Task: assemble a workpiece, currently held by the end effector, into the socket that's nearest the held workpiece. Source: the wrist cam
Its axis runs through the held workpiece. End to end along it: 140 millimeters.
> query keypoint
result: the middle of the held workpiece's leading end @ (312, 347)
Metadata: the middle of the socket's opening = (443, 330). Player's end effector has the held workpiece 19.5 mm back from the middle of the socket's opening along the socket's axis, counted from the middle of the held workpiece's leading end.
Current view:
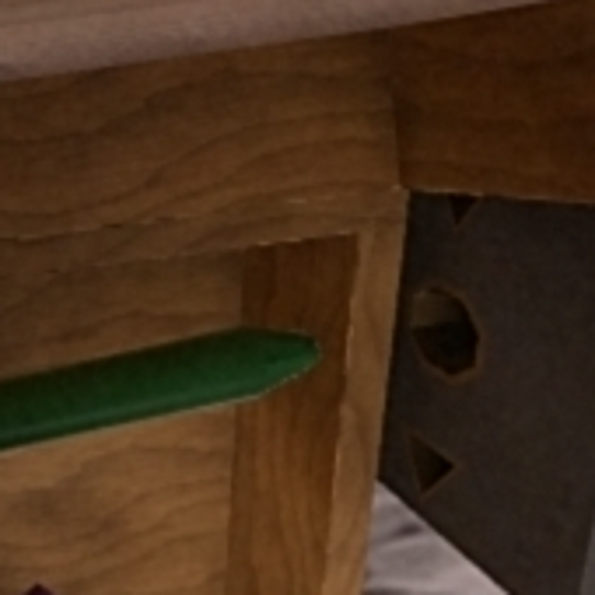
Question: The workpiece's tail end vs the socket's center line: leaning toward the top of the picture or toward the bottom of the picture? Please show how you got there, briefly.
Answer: Leading end at (312, 347)
30 mm back along its center line: (75, 399)
If it were straight, that would be at (75, 378)
The difference has a component of 21.1 px toward the bottom of the picture
At about 7.95 px/mm, that's 21.1 / 7.95 = 2.7 mm
Its tail end leans asin(2.7 / 30) = 5° that way, so its leading end points toward the top of the picture
Answer: down

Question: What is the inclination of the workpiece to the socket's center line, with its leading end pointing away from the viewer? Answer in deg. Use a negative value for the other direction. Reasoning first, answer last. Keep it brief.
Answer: If it were straight, the workpiece would be seen about 61° from end-on
It's seen about 66° from end-on
Its tail end leans 66 - 61 = 5° away from the viewer, so its leading end points toward the viewer
Answer: -5

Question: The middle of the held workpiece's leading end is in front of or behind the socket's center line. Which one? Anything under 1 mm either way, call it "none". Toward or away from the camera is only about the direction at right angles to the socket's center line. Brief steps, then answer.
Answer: Leading end at (312, 347), socket at (443, 330)
Gap along the axis ≈ 19.5 mm
Pushed straight in, it lands at (469, 326)
Its miss has a component of 27.1 px toward the viewer
Scale that way ≈ 5.61 px/mm
Offset = 27.1 / 5.61 = 4.8 mm
Answer: in front

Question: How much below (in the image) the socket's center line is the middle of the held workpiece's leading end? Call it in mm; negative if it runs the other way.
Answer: -0.1

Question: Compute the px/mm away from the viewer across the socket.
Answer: 5.4
